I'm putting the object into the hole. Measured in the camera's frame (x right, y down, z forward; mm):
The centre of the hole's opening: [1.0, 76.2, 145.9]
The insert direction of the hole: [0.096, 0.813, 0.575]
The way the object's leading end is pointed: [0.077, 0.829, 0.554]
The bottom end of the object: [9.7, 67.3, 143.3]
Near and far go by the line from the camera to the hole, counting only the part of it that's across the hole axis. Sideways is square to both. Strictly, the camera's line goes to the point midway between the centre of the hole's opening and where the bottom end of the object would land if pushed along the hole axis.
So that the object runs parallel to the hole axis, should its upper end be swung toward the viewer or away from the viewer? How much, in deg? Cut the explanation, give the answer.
1 degree toward

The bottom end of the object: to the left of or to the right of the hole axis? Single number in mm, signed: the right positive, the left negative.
10

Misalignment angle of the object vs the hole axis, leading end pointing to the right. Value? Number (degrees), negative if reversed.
-1

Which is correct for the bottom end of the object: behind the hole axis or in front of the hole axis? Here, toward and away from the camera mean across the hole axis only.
behind
